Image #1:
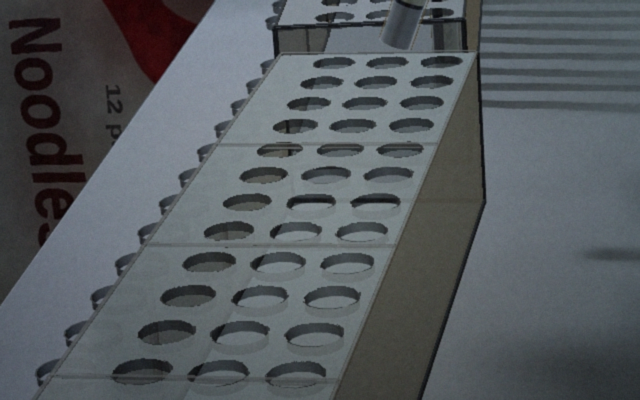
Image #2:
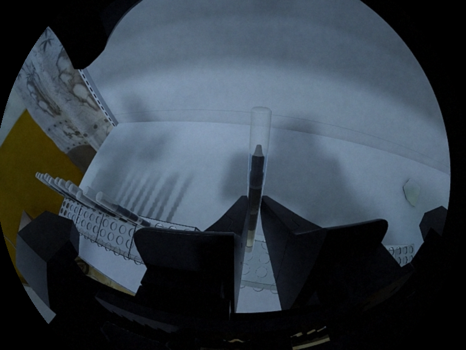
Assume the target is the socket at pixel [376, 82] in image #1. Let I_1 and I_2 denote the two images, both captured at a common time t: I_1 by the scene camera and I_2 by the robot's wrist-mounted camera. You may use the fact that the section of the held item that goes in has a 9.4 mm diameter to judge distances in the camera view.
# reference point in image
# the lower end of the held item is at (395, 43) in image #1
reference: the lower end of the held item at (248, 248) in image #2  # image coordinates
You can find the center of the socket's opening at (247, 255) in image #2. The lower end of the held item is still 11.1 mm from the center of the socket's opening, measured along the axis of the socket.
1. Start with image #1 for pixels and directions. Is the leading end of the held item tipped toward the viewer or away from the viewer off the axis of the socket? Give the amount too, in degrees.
2 degrees away
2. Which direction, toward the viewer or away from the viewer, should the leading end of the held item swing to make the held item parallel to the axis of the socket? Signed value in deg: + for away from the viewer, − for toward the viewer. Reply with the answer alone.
-2
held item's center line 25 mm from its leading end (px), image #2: (250, 236)
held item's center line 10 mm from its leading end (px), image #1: (406, 10)
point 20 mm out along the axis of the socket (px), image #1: (372, 12)
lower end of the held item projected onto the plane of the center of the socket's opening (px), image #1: (397, 82)
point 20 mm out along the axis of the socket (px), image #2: (247, 254)
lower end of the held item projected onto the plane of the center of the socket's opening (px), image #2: (248, 249)
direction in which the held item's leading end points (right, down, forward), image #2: [0.02, 0.79, 0.61]
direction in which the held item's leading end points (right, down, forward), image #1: [-0.31, 0.89, 0.35]
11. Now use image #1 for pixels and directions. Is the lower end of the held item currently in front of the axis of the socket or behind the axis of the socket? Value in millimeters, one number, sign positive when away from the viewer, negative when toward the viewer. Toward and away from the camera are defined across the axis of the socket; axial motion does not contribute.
-1
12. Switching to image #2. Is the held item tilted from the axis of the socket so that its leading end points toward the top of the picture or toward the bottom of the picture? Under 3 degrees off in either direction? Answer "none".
down
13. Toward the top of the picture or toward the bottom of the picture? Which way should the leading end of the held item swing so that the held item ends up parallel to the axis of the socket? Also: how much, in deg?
22 degrees up
